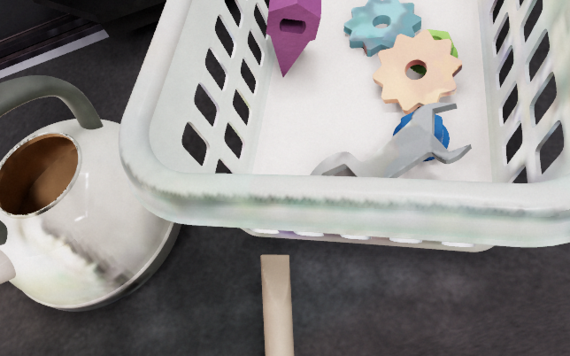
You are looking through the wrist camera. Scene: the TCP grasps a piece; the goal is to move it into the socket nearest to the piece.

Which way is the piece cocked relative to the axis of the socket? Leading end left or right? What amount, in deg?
7° left
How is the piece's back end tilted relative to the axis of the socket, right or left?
right
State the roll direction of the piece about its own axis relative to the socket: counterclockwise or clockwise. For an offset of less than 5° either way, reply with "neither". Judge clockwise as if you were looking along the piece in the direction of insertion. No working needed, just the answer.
neither
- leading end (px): (274, 255)
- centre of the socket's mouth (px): (292, 26)
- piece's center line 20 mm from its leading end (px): (276, 298)
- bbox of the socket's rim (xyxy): [279, 18, 306, 33]
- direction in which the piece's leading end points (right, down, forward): [-0.03, -0.85, 0.53]
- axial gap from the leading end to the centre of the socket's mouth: 149.7 mm
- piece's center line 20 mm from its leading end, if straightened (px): (271, 298)
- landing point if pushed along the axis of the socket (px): (292, 23)
